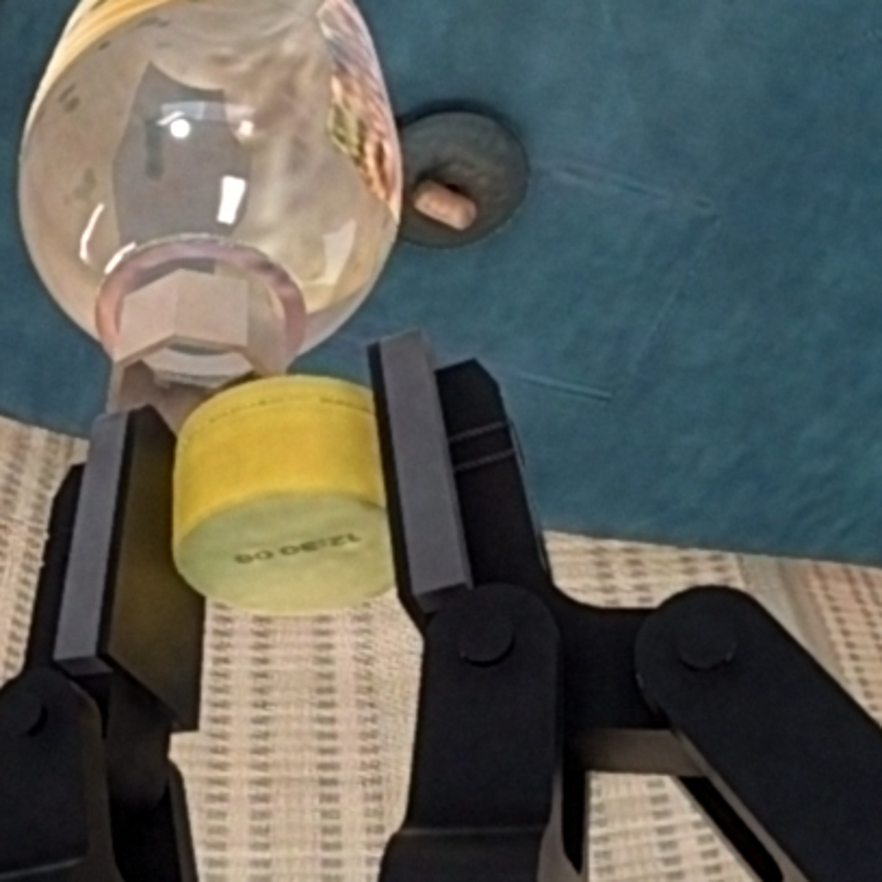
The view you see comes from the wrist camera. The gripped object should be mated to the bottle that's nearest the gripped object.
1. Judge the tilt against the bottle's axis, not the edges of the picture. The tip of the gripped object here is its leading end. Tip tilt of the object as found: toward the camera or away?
As found, the tip is tilted 4.4° toward the camera.
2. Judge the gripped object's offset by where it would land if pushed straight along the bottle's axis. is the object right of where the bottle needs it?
yes
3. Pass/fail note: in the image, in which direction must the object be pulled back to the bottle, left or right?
Left
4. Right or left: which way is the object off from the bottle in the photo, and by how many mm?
Right, 13.2 mm
